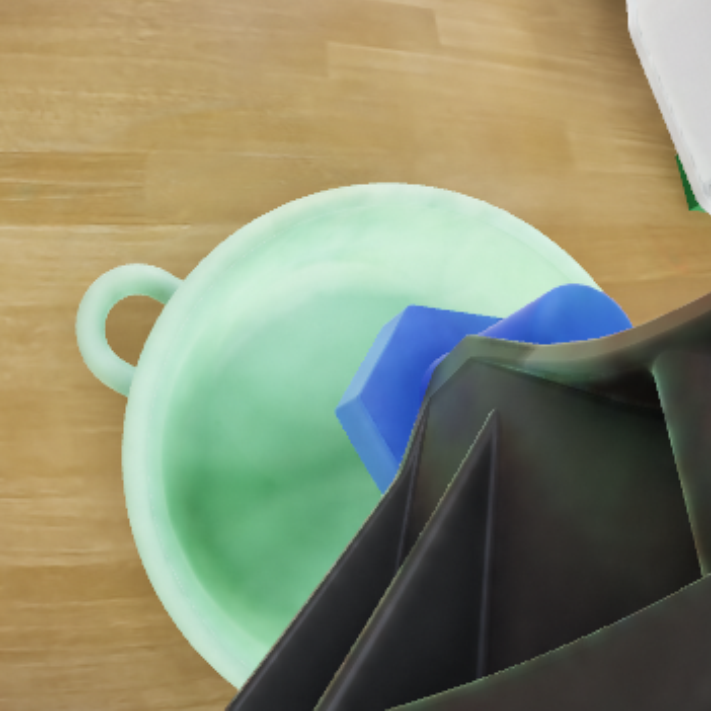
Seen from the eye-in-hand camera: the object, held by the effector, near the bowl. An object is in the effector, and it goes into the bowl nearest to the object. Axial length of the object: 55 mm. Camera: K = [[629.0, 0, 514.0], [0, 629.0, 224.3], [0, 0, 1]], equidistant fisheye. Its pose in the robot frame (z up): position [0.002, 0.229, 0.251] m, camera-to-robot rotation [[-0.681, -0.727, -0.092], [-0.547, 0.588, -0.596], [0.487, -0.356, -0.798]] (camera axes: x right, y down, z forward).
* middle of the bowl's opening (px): (436, 463)
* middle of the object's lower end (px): (436, 419)
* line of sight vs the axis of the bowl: 22 degrees
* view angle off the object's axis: 31 degrees
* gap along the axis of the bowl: 18 mm
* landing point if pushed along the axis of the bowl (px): (408, 425)
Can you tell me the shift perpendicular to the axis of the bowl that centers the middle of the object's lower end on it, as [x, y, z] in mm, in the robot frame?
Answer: [-12.0, 2.4, 0.0]
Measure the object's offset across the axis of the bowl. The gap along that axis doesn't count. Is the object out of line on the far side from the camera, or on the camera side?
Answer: On the camera side, 6 mm.
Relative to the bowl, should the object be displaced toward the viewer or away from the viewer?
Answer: Away from the viewer
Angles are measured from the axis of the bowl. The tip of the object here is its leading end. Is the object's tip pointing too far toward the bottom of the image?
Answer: Yes
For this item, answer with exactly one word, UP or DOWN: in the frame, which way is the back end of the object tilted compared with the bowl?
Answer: UP
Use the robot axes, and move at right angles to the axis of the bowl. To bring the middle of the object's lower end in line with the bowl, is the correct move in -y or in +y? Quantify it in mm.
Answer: 2 mm +y
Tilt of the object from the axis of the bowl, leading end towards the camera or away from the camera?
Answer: towards
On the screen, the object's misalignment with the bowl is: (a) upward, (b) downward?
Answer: (a) upward
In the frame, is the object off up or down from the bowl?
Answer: up
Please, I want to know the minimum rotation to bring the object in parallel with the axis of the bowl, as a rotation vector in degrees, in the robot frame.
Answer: [-10, 0, 0]
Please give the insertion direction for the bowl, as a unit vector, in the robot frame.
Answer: [0.00, 0.00, -1.00]
